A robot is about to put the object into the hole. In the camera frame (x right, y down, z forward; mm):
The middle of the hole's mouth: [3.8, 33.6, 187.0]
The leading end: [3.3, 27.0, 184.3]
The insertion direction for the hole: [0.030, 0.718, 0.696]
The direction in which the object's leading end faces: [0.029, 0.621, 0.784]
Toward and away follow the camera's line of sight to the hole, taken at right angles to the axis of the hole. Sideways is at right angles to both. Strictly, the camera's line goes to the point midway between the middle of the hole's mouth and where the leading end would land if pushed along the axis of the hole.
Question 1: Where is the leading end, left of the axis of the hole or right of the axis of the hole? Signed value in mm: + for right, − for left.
-0.3
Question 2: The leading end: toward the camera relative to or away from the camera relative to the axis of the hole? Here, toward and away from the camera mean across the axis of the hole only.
Away
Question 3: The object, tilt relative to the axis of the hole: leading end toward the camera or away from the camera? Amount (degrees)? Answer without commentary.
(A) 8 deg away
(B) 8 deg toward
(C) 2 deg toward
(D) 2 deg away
A
